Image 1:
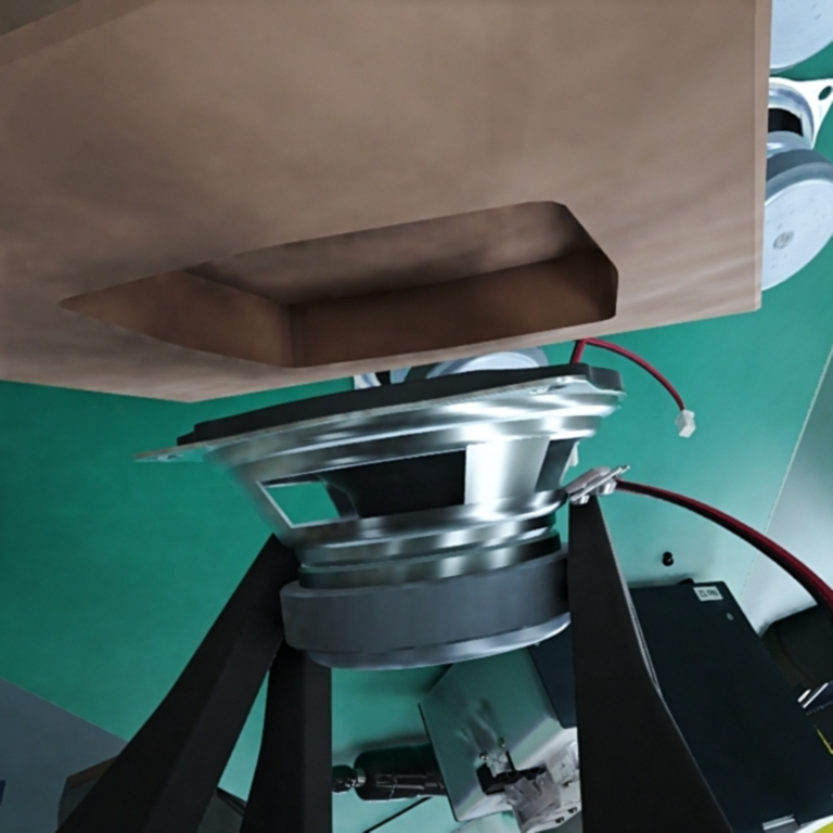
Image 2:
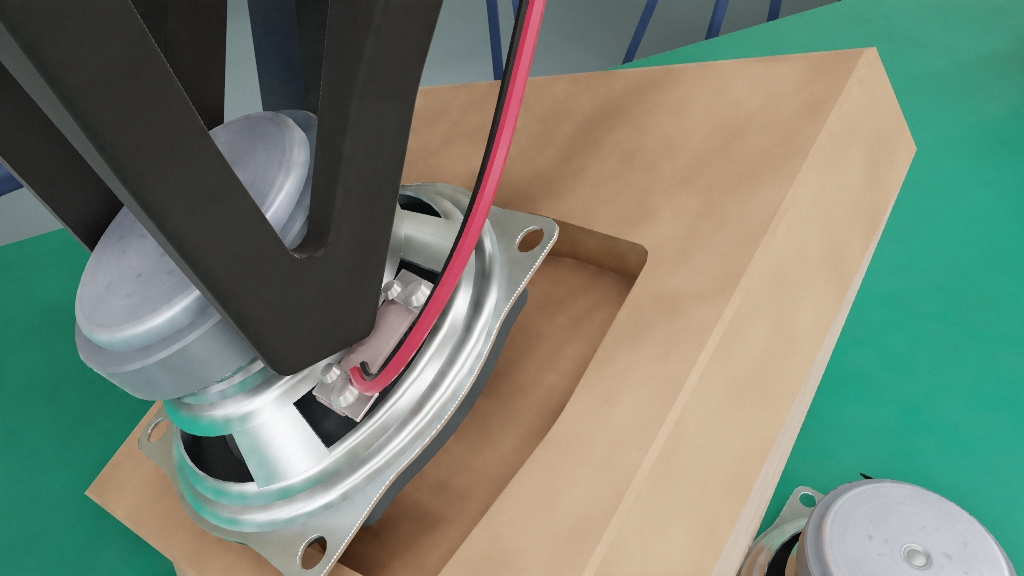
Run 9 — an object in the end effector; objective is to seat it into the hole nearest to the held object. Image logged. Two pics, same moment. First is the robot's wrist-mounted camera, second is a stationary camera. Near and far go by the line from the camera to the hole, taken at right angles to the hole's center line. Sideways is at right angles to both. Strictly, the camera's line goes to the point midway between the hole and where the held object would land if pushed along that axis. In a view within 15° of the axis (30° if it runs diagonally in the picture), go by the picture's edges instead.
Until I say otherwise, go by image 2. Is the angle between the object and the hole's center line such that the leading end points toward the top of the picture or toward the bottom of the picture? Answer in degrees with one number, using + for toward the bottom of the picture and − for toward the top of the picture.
-1
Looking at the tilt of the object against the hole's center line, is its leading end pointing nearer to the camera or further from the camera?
Further
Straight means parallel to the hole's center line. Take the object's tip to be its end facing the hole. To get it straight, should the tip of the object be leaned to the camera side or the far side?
Lean it 3° to the camera side.
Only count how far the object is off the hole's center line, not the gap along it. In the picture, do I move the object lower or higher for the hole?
Move it higher in the picture.
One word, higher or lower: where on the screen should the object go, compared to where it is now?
higher
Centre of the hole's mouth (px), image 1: (379, 312)
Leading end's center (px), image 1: (408, 410)
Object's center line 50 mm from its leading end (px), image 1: (454, 732)
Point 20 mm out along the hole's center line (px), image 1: (390, 443)
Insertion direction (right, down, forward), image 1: [-0.09, -0.99, 0.11]
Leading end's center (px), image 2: (342, 353)
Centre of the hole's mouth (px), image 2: (421, 365)
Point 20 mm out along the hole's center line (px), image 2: (348, 295)
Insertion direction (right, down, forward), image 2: [0.54, 0.61, 0.58]
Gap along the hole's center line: 14.5 mm
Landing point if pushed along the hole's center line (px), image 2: (396, 401)
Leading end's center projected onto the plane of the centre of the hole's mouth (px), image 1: (400, 321)
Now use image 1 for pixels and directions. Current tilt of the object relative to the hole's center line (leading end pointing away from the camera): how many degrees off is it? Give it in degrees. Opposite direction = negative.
-1
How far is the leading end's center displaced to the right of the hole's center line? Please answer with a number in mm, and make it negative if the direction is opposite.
+3.1
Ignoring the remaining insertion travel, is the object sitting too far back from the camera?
Yes.
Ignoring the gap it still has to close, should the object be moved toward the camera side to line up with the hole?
Yes
